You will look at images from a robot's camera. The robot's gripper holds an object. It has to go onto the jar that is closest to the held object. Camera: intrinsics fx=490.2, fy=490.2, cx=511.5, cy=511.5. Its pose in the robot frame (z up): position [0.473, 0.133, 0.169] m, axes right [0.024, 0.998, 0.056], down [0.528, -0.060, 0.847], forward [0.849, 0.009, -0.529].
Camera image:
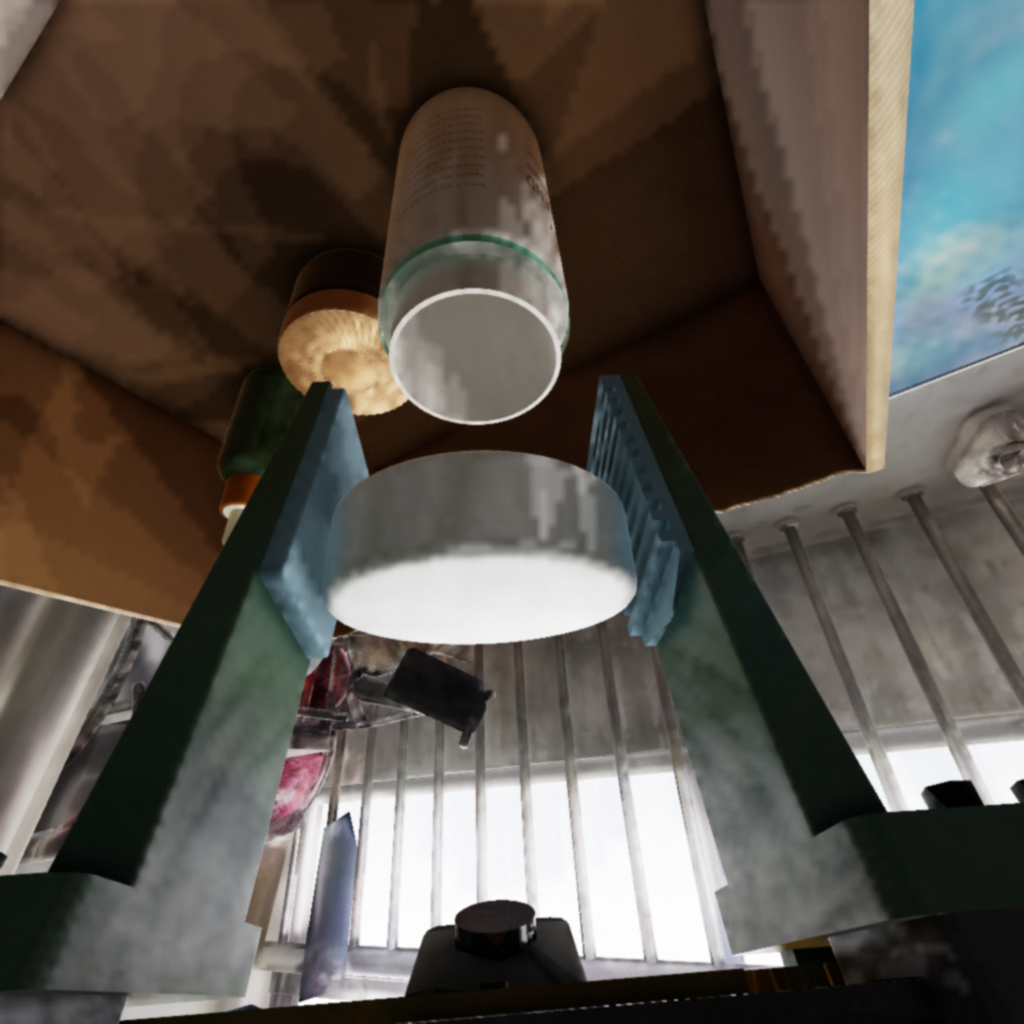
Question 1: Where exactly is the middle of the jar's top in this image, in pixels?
(476, 366)
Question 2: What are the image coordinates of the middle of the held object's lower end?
(481, 526)
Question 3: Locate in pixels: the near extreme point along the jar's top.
(474, 287)
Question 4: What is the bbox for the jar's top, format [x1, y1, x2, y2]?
[388, 288, 561, 424]
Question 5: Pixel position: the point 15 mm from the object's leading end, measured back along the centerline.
(483, 608)
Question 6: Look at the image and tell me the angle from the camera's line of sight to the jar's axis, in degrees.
41°
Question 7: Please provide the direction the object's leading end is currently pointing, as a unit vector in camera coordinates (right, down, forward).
[-0.05, -0.89, 0.46]
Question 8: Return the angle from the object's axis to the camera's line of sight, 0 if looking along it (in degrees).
64°
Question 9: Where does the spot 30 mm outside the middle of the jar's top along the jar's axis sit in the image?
(478, 460)
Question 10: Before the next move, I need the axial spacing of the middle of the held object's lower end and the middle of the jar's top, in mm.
52.0 mm
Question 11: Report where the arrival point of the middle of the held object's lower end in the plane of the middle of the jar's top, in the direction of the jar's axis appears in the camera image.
(476, 336)
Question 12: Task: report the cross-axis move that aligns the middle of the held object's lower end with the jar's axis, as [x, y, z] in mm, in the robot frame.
[9.0, -0.8, 0.0]
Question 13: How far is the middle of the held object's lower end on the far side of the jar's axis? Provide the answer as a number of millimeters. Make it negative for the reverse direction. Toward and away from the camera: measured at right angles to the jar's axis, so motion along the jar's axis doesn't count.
-9.0
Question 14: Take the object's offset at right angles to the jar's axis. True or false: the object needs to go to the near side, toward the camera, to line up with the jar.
False
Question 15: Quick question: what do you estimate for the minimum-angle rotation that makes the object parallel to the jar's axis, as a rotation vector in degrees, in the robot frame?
[0, -5, 0]
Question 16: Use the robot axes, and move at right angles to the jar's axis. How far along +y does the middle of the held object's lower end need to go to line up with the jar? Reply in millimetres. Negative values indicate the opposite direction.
-0.8
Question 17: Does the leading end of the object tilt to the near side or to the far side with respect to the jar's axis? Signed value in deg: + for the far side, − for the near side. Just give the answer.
-5
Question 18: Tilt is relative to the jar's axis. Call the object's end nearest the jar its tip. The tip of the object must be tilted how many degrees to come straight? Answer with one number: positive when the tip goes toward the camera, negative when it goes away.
-5°
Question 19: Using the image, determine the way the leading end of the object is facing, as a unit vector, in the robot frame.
[-0.08, 0.00, -1.00]
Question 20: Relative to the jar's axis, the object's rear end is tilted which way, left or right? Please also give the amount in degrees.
0°
